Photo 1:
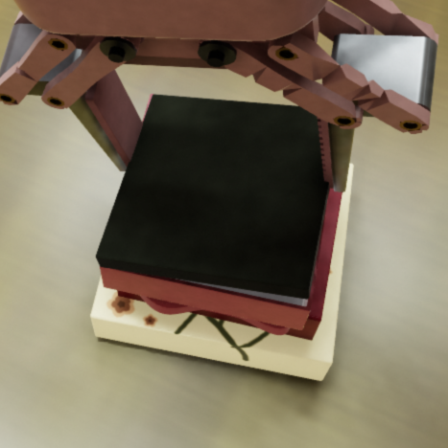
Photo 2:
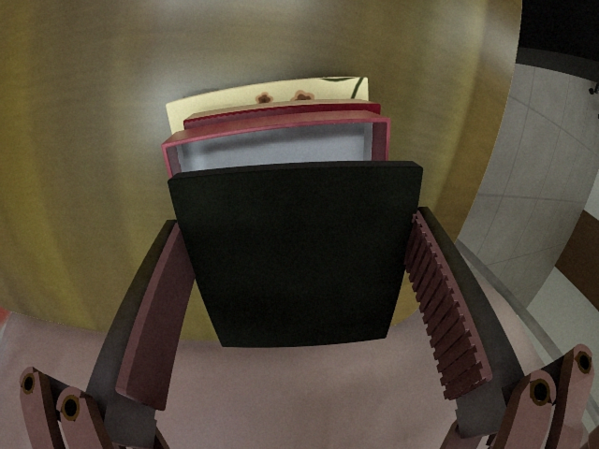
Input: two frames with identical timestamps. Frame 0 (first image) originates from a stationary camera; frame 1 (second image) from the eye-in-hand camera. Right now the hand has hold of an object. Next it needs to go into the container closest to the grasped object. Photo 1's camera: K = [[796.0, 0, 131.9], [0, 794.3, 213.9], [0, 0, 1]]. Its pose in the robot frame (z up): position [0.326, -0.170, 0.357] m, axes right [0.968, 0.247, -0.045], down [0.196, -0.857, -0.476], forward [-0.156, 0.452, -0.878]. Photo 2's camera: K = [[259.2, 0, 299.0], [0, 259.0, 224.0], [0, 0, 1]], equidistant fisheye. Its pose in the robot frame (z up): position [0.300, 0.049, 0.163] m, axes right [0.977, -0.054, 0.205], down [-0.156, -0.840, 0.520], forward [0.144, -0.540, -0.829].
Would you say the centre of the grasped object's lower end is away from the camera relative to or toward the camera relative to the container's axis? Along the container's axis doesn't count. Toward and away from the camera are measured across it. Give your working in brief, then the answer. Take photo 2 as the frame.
Photo 2: leading end at [300, 268], container at [290, 231]
Photo 1: leading end at [224, 192], container at [224, 193]
Let g be the gap along the axis, d the offset away from photo 2's camera, and s the offset to the right in photo 2
s ≈ -0.7 mm
In photo 2 it looks 14.3 mm out along the axis: 0.57 g + 0.82 d = 14.3
In photo 1 it looks 0.2 mm out along the axis: 0.5 g - 0.86 d + 0.07 s = 0.2
Solving: g = 13.9 mm, d = 7.8 mm
Final answer: Away

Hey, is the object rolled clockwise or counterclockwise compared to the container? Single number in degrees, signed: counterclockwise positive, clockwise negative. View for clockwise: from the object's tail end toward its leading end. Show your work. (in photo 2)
Across its leading end, its midline runs from [201, 271] to [398, 261]
Matched to the container, that would run from [202, 273] to [398, 259]
So it's rolled about 1° clockwise
Final answer: -1

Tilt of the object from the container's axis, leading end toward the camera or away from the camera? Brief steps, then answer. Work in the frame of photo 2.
Leading end at [300, 268]
10 mm back along its center line: [301, 286]
If it were straight, that would be at [306, 287]
The difference has a component of 1.9 px toward the camera
At about 1.96 px/mm, that's 1.9 / 1.96 = 1.0 mm
Its tail end leans asin(1.0 / 10) = 6° that way, so its leading end points away from the camera
Final answer: Away
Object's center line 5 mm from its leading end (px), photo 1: [222, 185]
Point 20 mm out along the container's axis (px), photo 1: [227, 167]
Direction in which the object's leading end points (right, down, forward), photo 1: [0.19, 0.56, 0.81]
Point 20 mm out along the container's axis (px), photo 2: [300, 263]
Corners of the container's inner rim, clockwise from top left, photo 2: [164, 146], [388, 121], [369, 283], [218, 312]
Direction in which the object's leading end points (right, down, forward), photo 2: [-0.03, -0.48, 0.88]
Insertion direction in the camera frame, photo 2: [-0.20, -0.52, 0.83]
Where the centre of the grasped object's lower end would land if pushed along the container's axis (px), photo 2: [293, 246]
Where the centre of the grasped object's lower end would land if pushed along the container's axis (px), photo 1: [222, 210]
